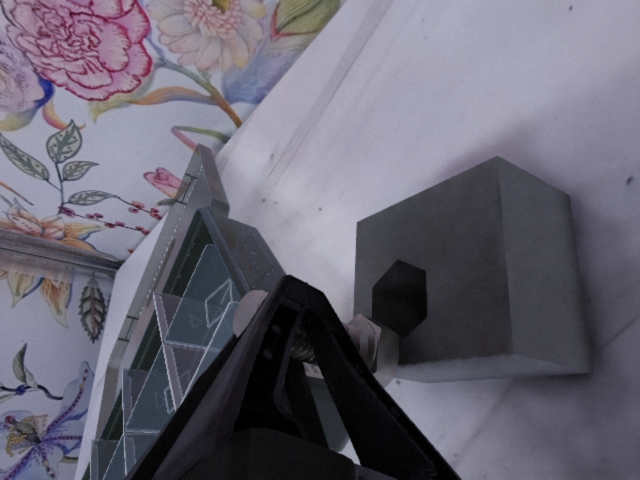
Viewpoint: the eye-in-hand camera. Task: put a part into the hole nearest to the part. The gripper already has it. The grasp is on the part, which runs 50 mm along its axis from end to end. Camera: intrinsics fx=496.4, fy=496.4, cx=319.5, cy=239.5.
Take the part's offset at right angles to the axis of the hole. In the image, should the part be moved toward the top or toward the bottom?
Top

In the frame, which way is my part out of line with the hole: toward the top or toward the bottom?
bottom

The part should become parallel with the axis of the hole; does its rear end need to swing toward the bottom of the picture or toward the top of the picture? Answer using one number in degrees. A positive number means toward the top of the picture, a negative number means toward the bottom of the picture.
-7

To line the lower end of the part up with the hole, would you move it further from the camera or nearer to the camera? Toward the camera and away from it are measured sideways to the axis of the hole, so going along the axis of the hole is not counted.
further

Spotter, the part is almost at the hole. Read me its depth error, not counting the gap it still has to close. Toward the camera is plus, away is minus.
+1.3 mm
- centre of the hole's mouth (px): (397, 300)
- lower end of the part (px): (374, 360)
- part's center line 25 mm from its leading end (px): (315, 338)
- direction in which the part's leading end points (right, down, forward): [0.78, 0.38, 0.49]
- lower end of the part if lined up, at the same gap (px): (384, 297)
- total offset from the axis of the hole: 21.1 mm
